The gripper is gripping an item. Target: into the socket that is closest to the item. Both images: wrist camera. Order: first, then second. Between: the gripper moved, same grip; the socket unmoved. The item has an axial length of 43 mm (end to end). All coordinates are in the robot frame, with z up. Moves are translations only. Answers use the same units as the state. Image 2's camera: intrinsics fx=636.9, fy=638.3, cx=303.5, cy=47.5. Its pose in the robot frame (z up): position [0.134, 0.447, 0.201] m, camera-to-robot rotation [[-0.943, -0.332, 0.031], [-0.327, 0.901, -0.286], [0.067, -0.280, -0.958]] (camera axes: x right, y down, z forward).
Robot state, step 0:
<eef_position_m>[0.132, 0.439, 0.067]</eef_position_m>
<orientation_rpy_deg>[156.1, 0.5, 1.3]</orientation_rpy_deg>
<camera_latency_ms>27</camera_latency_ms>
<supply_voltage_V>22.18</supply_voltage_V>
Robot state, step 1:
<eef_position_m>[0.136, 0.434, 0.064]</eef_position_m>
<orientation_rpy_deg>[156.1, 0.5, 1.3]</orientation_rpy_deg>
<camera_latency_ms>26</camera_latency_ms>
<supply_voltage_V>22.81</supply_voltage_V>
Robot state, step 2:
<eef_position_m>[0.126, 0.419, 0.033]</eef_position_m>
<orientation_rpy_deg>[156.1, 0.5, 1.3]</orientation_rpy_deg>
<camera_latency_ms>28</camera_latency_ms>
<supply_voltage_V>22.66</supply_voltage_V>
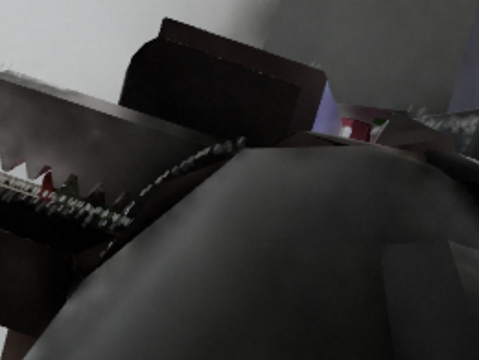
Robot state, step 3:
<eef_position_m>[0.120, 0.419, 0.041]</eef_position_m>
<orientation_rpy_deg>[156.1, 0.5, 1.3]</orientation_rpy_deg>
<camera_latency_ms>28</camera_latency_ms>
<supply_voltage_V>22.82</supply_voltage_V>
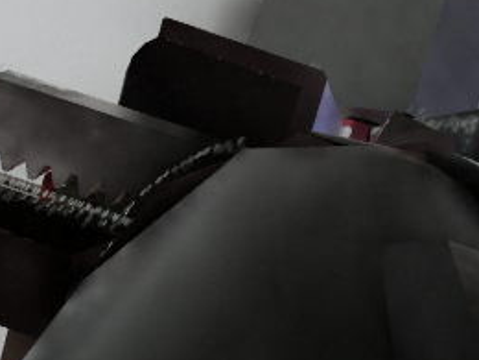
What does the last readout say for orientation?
[156.1, 0.5, 1.3]

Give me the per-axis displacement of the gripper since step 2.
[-0.006, 0.000, 0.008]
